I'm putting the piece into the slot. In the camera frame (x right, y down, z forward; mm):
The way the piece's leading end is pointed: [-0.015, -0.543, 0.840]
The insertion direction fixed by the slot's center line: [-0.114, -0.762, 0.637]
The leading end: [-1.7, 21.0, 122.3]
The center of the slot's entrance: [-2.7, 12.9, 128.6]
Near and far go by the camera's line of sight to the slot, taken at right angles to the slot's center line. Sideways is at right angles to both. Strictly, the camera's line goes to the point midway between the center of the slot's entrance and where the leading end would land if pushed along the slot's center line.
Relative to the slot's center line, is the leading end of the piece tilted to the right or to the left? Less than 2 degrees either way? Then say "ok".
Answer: right

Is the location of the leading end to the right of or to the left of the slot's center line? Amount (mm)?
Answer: 0.2 mm left

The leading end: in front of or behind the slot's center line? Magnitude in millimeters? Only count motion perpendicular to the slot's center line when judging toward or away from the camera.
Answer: 0.4 mm behind

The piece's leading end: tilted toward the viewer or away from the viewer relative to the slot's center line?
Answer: away
